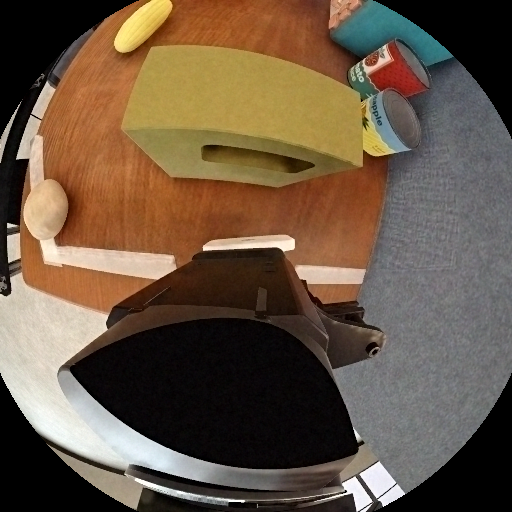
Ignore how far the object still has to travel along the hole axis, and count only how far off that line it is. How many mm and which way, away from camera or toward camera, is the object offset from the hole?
20.3 mm away from the camera.
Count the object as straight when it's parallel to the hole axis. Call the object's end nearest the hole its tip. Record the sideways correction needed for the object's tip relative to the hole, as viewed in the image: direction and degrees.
Right, 9.7°
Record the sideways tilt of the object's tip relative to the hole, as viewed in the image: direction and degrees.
Left, 9.7°
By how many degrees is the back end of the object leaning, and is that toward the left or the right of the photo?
9.7°, toward the right.
